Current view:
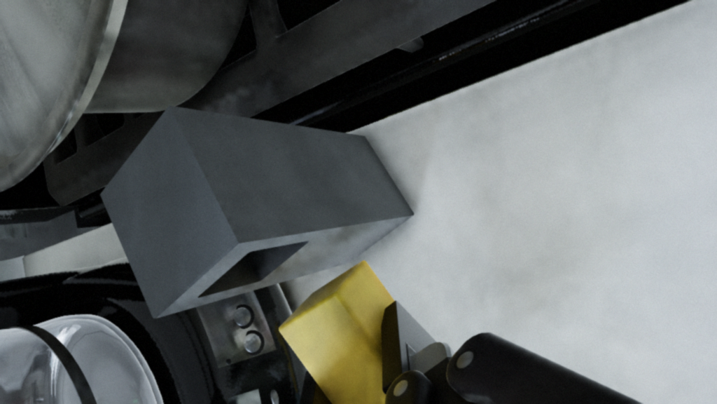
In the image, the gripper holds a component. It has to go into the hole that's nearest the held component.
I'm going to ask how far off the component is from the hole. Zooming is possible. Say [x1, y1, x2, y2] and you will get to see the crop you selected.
[100, 54, 450, 404]
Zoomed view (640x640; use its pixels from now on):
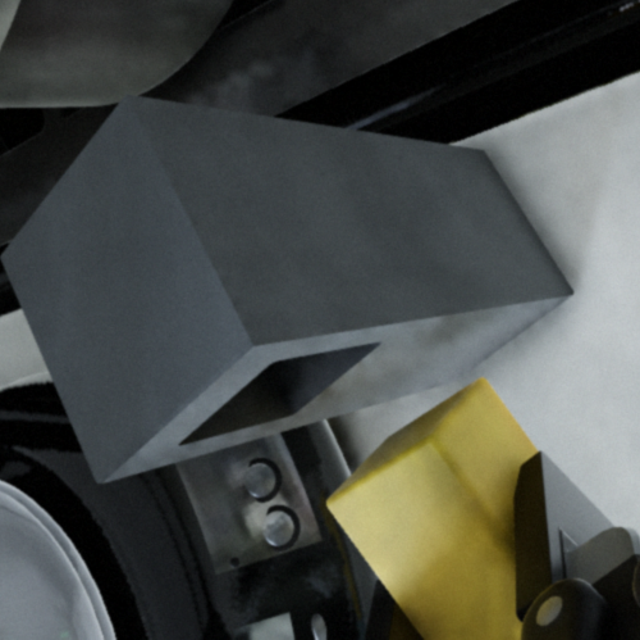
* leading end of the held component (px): (406,435)
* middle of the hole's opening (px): (284,391)
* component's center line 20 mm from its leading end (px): (471,524)
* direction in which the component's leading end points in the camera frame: [-0.59, -0.81, -0.01]
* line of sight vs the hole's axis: 75.7 degrees
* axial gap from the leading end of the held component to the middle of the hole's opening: 0.0154 m
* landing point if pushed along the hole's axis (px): (366,362)
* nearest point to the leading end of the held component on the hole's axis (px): (325,472)
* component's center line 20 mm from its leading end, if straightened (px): (461,536)
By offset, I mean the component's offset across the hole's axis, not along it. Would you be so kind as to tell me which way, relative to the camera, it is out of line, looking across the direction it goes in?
Away from the camera
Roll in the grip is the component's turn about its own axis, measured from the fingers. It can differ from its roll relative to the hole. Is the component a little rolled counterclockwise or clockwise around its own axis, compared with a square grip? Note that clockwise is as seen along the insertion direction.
counterclockwise
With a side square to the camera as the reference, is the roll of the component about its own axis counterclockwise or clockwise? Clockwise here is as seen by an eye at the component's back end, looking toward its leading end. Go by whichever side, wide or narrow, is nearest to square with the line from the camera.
counterclockwise
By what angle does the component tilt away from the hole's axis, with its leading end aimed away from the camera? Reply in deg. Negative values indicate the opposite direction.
-14.5
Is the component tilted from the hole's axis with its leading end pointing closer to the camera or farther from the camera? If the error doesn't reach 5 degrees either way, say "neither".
closer
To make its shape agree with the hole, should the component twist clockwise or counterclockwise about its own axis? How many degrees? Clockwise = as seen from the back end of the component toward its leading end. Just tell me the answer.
2.7 degrees counterclockwise
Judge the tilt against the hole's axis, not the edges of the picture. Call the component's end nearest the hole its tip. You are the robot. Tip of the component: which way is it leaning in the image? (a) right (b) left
b
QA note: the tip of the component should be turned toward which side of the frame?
Right
